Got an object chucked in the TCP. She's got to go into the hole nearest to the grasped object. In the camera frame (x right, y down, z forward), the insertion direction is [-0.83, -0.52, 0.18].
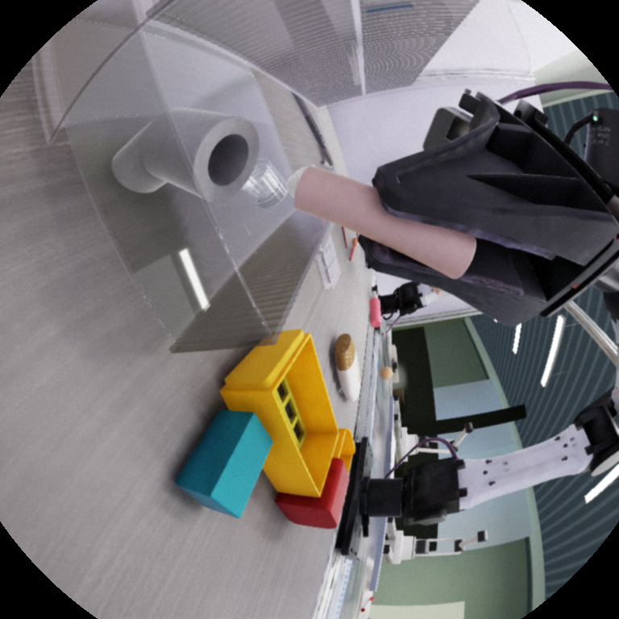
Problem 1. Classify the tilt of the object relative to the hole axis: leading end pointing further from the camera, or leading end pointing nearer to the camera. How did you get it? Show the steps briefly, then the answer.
If it were straight, the object would be seen about 66° from end-on
It's seen about 72° from end-on
Its back end leans 72 - 66 = 6° further from the camera, so its leading end points nearer to the camera
=> nearer

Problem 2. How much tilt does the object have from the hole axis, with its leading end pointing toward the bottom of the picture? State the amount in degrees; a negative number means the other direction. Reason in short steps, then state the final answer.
Leading end at [304, 187]
30 mm back along its center line: [416, 232]
If it were straight, that would be at [412, 242]
The difference has a component of 11.0 px toward the top of the picture
At about 4.08 px/mm, that's 11.0 / 4.08 = 2.7 mm
Its back end leans asin(2.7 / 30) = 5° that way, so its leading end points toward the bottom of the picture
=> 5

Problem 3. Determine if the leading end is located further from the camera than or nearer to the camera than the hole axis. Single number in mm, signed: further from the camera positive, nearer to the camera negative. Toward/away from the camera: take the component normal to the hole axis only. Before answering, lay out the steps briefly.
Leading end at [304, 187], hole at [229, 160]
Gap along the axis ≈ 27.0 mm
Pushed straight in, it lands at [230, 158]
Its miss has a component of 0.1 px nearer to the camera
Scale that way ≈ 2.13 px/mm
Offset = 0.1 / 2.13 = 0.0 mm
=> 0.0

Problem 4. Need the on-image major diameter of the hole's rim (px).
55

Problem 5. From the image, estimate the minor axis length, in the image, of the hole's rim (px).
36

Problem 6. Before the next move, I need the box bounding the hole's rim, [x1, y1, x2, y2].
[207, 134, 248, 186]

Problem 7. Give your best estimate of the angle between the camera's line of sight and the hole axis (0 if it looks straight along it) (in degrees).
48

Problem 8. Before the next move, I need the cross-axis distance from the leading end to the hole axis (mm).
0.5
